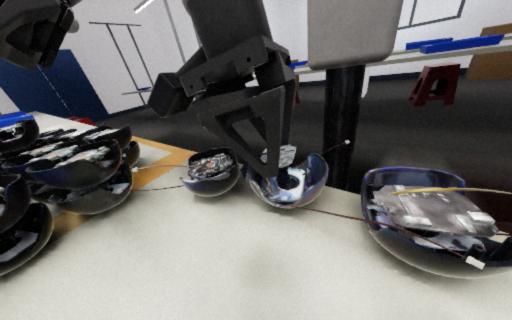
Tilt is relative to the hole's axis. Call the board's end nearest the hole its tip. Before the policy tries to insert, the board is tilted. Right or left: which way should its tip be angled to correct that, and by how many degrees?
Left, 9 degrees
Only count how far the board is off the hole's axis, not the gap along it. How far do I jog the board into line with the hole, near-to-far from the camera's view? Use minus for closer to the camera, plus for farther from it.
+4.1 mm
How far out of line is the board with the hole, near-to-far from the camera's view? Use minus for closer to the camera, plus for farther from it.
-4.1 mm
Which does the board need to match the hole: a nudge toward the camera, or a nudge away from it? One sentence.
It needs a nudge away from the camera.
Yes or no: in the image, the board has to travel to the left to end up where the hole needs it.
No
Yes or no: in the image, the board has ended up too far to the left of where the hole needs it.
Yes
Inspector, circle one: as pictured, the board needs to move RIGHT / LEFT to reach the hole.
Right
